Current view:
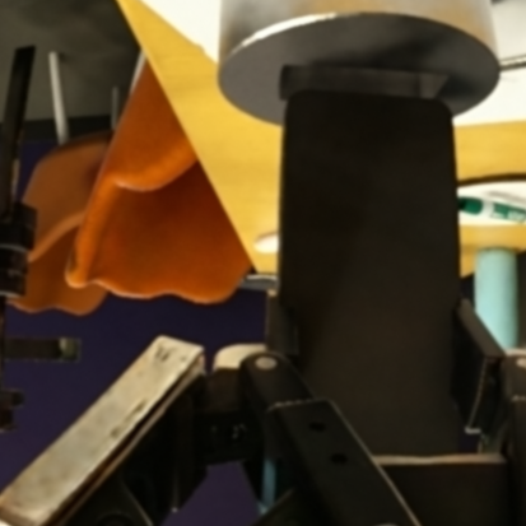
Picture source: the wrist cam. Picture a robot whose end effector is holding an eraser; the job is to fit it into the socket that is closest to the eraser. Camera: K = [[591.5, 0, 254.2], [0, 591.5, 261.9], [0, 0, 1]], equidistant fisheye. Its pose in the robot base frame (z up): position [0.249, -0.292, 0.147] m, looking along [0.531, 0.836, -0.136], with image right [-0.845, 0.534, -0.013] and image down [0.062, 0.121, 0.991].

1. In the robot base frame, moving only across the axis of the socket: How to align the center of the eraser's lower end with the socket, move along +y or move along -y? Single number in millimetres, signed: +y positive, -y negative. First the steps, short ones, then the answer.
Move right ≈ -1.1 mm, along [-0.93, 0.37, 0.00]
Move to the far side ≈ 6.2 mm, along [0.37, 0.93, 0.00]
y: -1.1 × 0.37 + 6.2 × 0.93 = 5.4 mm
Answer: 5.4
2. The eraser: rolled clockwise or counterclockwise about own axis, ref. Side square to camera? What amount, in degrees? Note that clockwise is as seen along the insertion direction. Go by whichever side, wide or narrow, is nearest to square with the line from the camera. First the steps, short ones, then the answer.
Across its leading end, its midline runs from [291, 105] to [433, 114]
Square to the camera, that would run from [291, 110] to [436, 109]
So it's rolled about 11° clockwise
Answer: 11° clockwise
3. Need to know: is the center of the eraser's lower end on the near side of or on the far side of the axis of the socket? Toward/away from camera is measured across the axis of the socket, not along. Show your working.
Leading end at [363, 109], socket at [359, 87]
Gap along the axis ≈ 10.6 mm
Pushed straight in, it lands at [362, 79]
Its miss has a component of 7.9 px to the near side
Scale that way ≈ 1.27 px/mm
Offset = 7.9 / 1.27 = 6.2 mm
Answer: near side
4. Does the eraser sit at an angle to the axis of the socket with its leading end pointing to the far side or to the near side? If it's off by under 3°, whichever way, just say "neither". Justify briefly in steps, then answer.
If it were straight, the eraser would be seen about 67° from end-on
It's seen about 65° from end-on
Its tail end leans 67 - 65 = 2° to the near side, so its leading end points to the far side
Answer: neither
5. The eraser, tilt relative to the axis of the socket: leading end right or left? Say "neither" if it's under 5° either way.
neither
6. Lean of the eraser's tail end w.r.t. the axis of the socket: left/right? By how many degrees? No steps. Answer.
1° left
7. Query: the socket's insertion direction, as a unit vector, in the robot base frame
[0.00, 0.00, -1.00]
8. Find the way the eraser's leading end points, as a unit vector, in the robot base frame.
[0.00, 0.04, -1.00]
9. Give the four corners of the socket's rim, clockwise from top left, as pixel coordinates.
[281, 64], [450, 75], [424, 108], [275, 100]
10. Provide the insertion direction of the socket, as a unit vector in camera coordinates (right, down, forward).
[0.01, -0.99, 0.14]
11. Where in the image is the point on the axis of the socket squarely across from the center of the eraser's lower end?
[361, 116]
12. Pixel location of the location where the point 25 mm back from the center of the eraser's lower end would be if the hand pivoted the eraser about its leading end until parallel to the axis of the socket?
[366, 184]
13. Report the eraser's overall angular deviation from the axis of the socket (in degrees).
2
